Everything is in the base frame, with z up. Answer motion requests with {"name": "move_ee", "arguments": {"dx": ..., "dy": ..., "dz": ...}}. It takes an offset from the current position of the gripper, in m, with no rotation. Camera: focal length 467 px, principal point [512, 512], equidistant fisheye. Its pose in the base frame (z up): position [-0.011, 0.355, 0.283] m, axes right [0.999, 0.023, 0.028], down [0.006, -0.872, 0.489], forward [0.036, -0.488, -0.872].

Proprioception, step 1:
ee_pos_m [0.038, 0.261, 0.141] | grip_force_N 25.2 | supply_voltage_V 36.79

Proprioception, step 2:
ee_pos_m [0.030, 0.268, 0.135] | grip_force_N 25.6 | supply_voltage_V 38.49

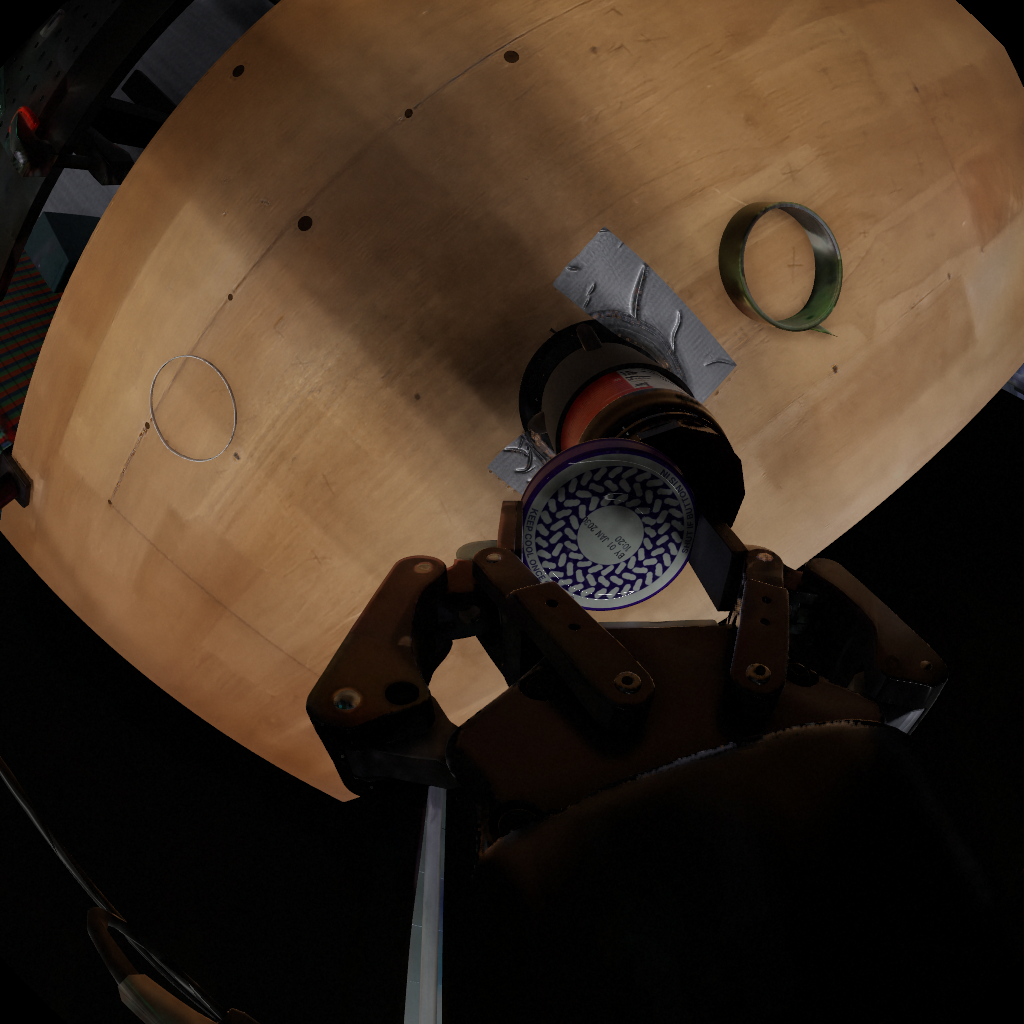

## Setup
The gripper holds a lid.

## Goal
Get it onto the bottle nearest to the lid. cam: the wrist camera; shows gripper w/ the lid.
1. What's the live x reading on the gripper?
0.030 m
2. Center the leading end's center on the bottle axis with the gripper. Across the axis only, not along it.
{"name": "move_ee", "arguments": {"dx": 0.028, "dy": 0.008, "dz": 0.000}}
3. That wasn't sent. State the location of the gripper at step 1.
[0.038, 0.261, 0.141]
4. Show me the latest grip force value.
25.6 N
